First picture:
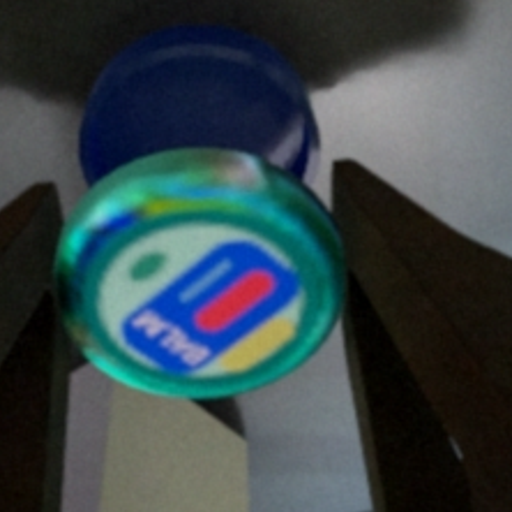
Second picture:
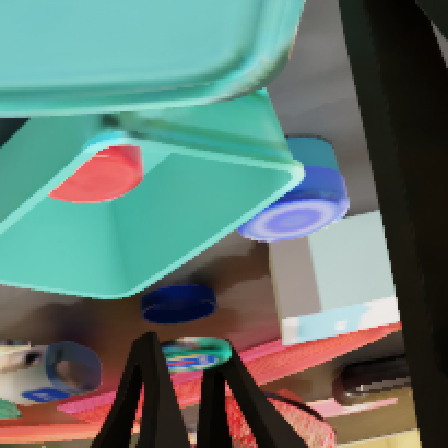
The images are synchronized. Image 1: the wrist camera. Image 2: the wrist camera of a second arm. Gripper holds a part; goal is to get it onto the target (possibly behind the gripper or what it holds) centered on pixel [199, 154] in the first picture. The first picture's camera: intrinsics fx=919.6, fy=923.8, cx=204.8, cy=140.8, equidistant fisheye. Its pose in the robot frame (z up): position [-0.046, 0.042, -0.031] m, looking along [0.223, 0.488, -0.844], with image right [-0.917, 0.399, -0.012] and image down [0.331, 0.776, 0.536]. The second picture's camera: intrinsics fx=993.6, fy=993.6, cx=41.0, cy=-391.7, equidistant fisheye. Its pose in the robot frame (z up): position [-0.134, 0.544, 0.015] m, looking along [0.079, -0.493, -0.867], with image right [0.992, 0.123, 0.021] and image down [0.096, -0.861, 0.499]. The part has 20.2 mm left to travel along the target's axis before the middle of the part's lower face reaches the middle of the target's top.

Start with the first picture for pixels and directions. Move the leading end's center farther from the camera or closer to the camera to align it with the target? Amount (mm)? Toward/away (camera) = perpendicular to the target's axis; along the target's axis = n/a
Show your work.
The first picture: leading end at (200,269), target at (199,154)
The second picture: leading end at (188,349), target at (178,312)
Let g be the gap along the axis, d the offset away from the first picture's camera, and s the offset to the right in the first picture
s ≈ 0.6 mm
In the first picture it looks 14.6 mm out along the axis: 0.55 g + 0.84 d = 14.6
In the second picture it looks 18.0 mm out along the axis: 0.95 g - 0.25 d - 0.21 s = 18.0
Solving: g = 20.2 mm, d = 4.2 mm
Answer: Closer, 4.2 mm

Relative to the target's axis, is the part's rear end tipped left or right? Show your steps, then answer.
Leading end at (200,269)
10 mm back along its center line: (201,323)
If it were straight, that would be at (199,324)
The difference has a component of 2.3 px right
At about 8.45 px/mm, that's 2.3 / 8.45 = 0.3 mm
Its rear end leans asin(0.3 / 10) = 2° that way, so its leading end points left
Answer: Right

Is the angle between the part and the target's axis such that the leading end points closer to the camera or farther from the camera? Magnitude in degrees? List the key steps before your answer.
Leading end at (200,269)
10 mm back along its center line: (201,323)
If it were straight, that would be at (199,324)
The difference has a component of 0.7 px closer to the camera
At about 6.09 px/mm, that's 0.7 / 6.09 = 0.1 mm
Its rear end leans asin(0.1 / 10) = 1° that way, so its leading end points farther from the camera
Answer: Farther, 1°
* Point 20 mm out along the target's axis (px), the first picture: (196,243)
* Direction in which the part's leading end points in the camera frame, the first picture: [-0.02, -0.53, 0.85]
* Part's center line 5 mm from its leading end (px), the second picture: (188,359)
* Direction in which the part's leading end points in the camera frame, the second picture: [0.01, -0.50, 0.87]
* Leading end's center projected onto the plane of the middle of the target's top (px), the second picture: (183,309)
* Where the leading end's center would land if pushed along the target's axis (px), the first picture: (202,178)
